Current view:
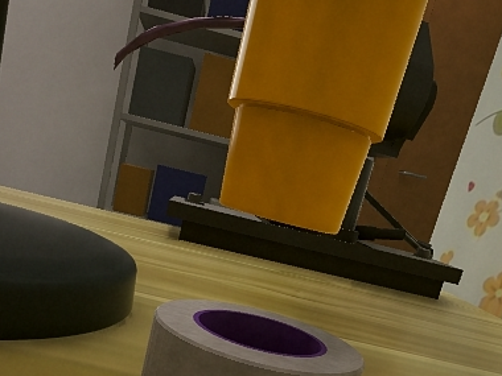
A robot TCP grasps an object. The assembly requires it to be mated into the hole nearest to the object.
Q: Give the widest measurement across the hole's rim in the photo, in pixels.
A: 127
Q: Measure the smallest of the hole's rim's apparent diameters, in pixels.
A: 31
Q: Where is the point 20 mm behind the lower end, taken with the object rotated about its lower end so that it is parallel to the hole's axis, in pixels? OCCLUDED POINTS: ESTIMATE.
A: (304, 115)
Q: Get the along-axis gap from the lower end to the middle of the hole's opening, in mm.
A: 24
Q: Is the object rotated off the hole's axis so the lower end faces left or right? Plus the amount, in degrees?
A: 1 degree left
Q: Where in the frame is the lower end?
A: (277, 219)
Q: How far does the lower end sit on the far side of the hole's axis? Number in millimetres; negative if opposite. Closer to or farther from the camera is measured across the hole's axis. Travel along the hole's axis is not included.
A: -2
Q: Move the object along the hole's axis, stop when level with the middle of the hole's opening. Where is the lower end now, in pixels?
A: (249, 330)
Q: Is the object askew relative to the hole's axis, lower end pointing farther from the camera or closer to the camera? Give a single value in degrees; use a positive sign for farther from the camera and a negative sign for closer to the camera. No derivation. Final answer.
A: -1
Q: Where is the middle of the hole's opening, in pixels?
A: (260, 331)
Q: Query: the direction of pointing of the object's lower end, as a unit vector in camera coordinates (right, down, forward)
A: [-0.24, 0.94, 0.22]
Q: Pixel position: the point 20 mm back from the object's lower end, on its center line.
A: (305, 116)
